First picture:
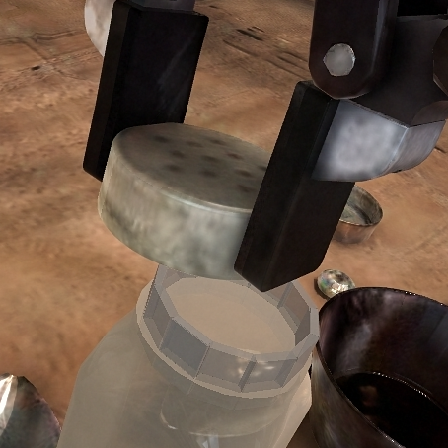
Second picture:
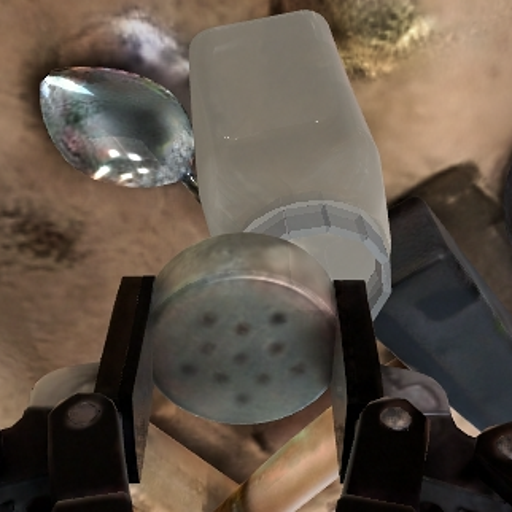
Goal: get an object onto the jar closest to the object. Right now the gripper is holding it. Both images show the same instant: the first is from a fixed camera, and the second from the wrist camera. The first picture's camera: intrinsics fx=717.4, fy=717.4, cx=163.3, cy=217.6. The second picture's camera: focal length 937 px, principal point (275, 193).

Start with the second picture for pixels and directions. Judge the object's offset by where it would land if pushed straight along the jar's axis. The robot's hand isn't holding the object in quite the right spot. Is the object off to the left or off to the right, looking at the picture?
It's off to the left.

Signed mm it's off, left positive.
16.5 mm

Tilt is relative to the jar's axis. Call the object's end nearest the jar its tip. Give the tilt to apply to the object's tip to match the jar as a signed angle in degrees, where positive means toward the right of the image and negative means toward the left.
-5°

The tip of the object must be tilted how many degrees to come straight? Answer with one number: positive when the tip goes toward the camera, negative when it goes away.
+5°

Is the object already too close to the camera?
Yes

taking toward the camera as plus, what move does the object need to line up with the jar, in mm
-3.4 mm
